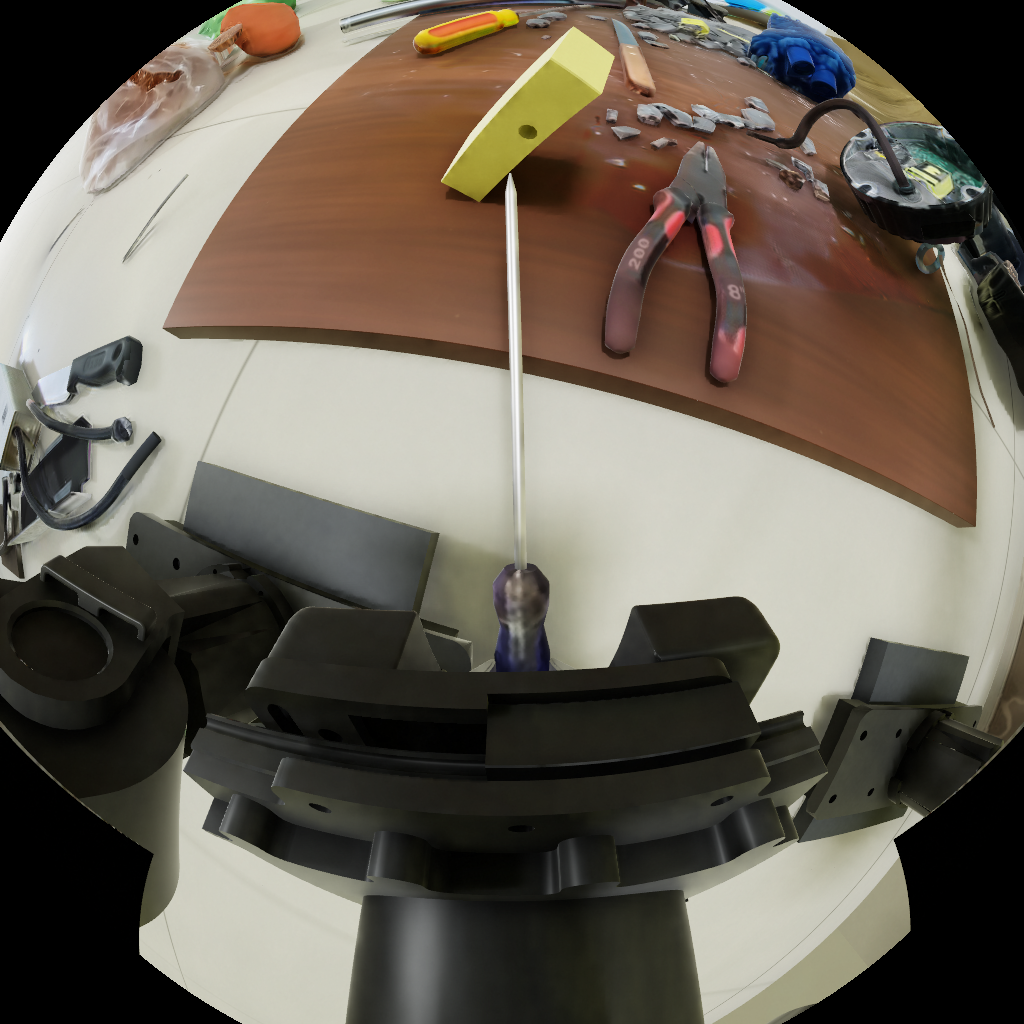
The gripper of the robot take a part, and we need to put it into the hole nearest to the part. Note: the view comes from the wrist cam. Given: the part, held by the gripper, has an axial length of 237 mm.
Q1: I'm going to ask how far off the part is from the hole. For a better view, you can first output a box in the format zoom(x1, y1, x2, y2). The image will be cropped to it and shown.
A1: zoom(440, 100, 570, 230)
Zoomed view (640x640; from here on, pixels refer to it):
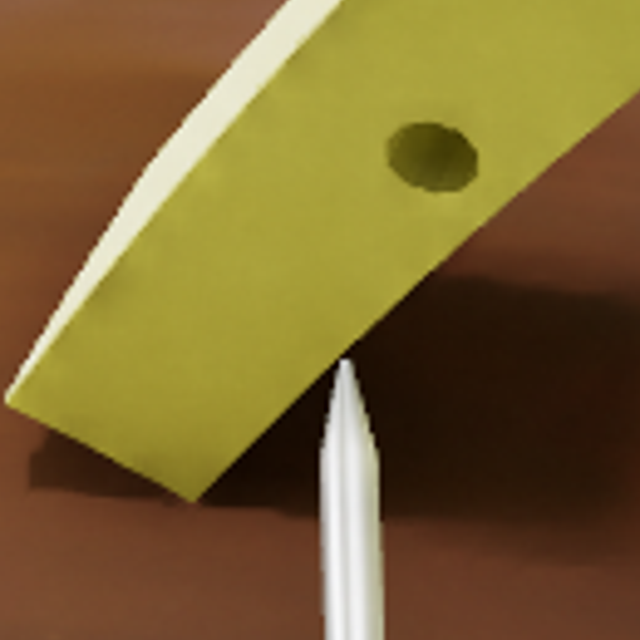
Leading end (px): [345, 361]
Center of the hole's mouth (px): [432, 158]
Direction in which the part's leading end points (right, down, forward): [-0.03, -0.98, -0.19]
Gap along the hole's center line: 31 mm
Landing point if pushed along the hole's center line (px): [438, 173]
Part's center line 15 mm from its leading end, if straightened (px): [294, 472]

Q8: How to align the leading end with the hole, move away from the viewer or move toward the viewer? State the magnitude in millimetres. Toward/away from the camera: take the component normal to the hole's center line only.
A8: Toward, 1 mm

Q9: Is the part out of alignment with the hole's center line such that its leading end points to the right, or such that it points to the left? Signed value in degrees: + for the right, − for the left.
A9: -19

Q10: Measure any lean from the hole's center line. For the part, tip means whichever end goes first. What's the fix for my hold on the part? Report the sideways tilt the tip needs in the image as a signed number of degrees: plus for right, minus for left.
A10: 19°

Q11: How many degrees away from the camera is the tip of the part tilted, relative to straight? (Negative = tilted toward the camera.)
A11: -8°
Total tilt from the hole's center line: 21 degrees
